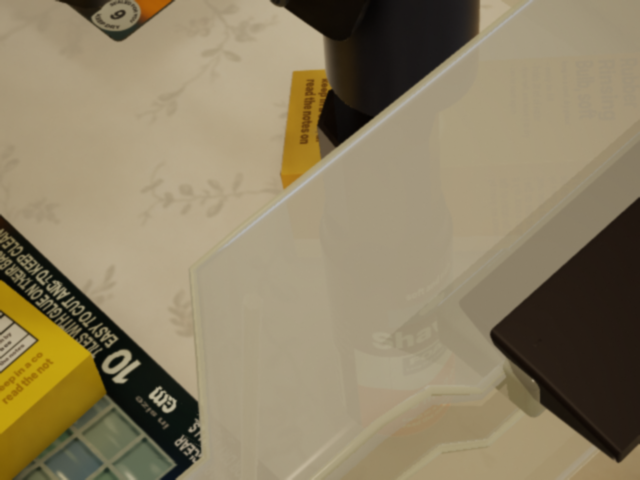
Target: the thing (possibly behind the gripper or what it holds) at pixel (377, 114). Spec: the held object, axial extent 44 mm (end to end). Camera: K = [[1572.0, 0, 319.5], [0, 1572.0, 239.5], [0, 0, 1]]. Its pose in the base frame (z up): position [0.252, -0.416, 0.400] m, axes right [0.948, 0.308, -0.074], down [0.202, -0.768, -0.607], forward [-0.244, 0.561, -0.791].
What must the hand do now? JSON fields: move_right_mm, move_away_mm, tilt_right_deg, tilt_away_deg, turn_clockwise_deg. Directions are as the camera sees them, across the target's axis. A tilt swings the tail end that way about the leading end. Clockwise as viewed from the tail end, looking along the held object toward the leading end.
{"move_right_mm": -6.3, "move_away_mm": 2.5, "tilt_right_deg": -1, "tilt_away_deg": -1, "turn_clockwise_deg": 0}
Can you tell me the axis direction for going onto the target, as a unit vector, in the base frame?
[0.00, 0.00, -1.00]
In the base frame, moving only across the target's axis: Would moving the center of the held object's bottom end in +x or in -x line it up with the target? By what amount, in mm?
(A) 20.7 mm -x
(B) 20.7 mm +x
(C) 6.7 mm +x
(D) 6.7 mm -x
D
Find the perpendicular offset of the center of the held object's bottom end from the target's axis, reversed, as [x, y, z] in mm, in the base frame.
[-6.7, 0.3, 0.0]
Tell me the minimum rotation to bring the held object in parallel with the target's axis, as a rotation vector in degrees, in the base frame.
[1, -1, 0]
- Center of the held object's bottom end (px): (401, 63)
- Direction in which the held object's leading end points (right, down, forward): [0.06, 0.62, 0.79]
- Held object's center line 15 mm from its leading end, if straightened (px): (399, 15)
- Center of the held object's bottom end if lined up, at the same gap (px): (373, 57)
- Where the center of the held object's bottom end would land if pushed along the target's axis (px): (404, 121)
